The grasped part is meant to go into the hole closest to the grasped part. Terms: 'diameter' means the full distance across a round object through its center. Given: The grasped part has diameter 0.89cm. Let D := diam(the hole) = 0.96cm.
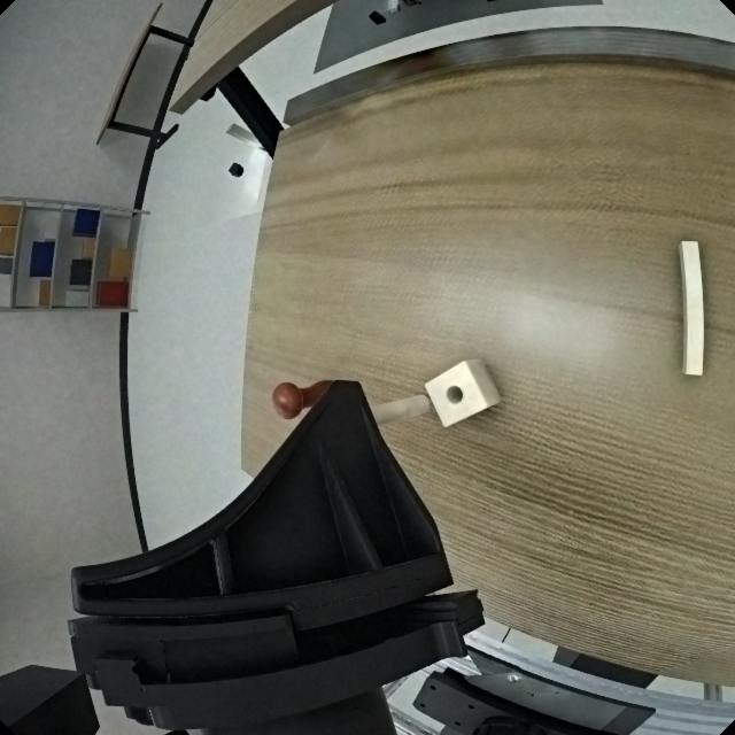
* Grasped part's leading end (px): (423, 403)
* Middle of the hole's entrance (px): (454, 394)
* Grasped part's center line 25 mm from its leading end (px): (383, 414)
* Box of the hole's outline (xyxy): [446, 385, 462, 403]
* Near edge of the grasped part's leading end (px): (429, 401)
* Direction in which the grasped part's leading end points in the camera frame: [0.79, -0.12, 0.60]
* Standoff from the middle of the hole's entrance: 36 mm
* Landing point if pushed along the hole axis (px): (454, 394)
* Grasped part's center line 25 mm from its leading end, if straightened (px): (393, 411)
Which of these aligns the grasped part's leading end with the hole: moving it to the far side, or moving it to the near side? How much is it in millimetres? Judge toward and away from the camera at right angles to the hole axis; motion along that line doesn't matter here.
0 mm
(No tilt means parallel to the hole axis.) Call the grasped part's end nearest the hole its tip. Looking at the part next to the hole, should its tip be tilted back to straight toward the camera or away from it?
Its tip should be tilted back away from the camera.
